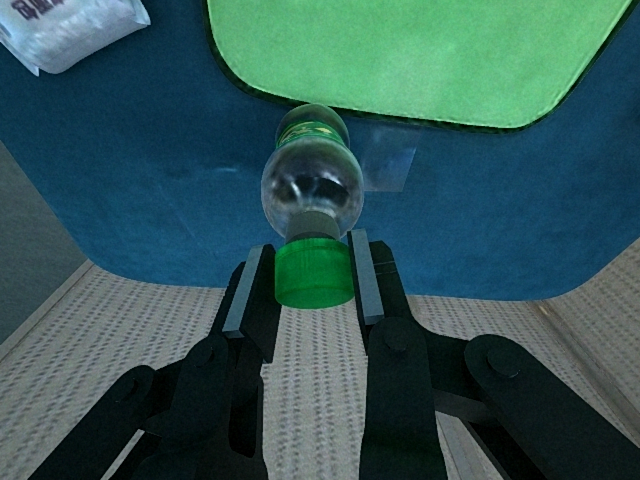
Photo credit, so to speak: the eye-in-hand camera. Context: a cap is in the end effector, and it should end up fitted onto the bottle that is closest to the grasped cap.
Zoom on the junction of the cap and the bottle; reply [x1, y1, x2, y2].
[210, 160, 370, 320]
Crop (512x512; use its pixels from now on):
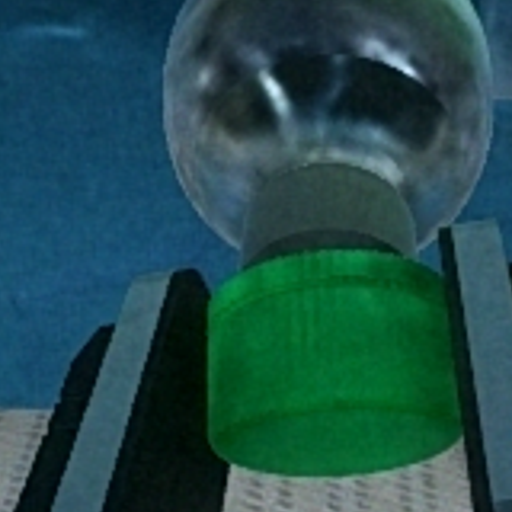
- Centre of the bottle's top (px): [329, 302]
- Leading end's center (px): [331, 308]
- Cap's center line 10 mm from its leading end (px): [336, 384]
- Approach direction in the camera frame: [-0.02, -0.64, 0.77]
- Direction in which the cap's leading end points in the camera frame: [-0.06, -0.87, 0.49]
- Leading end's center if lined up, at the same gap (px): [329, 338]
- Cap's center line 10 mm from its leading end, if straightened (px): [332, 368]
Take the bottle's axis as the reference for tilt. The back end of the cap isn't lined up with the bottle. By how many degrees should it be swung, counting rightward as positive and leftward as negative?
-2.7°
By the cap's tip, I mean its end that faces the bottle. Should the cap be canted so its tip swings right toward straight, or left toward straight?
Right
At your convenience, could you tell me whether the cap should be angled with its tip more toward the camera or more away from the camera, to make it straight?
Away
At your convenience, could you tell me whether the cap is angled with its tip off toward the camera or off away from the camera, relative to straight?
Toward
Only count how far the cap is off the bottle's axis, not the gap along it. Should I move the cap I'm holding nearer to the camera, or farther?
I should move it farther.
